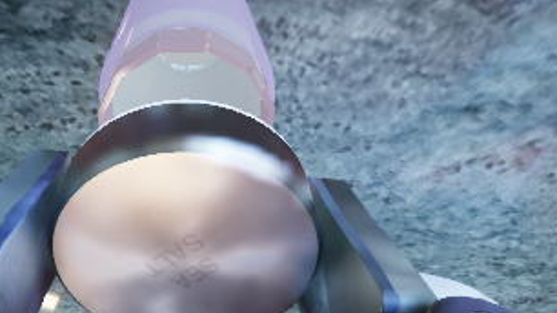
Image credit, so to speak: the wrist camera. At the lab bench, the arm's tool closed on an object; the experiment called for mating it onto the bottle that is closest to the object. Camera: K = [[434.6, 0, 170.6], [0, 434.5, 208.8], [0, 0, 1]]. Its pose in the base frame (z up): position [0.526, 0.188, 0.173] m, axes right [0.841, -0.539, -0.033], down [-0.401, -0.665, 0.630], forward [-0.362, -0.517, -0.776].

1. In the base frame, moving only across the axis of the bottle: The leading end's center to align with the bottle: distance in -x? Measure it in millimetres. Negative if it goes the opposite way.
-2.5

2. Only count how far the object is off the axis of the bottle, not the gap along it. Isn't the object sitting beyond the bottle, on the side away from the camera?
Yes

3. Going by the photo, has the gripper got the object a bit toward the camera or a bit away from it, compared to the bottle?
A bit away from the camera, 4.6 mm.

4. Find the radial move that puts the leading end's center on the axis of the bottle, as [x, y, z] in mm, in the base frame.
[2.5, 3.9, 0.0]

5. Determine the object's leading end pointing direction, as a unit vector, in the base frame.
[0.00, 0.00, -1.00]

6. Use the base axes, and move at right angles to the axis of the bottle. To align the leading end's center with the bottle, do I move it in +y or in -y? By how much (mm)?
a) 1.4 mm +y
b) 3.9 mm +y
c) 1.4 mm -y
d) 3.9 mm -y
b

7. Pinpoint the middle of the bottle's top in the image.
(185, 132)

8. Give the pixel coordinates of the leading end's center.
(184, 210)

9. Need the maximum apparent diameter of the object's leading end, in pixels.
243 px

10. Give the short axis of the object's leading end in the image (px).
190 px

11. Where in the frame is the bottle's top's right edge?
(274, 132)

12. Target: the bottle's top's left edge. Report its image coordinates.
(98, 131)

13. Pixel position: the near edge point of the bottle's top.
(187, 42)

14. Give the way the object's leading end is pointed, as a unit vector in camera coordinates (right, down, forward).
[0.03, -0.63, 0.78]

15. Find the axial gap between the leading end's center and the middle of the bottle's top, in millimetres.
21.4 mm

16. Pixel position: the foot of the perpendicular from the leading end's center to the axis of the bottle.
(185, 190)

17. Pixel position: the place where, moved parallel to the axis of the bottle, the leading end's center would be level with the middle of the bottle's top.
(185, 150)
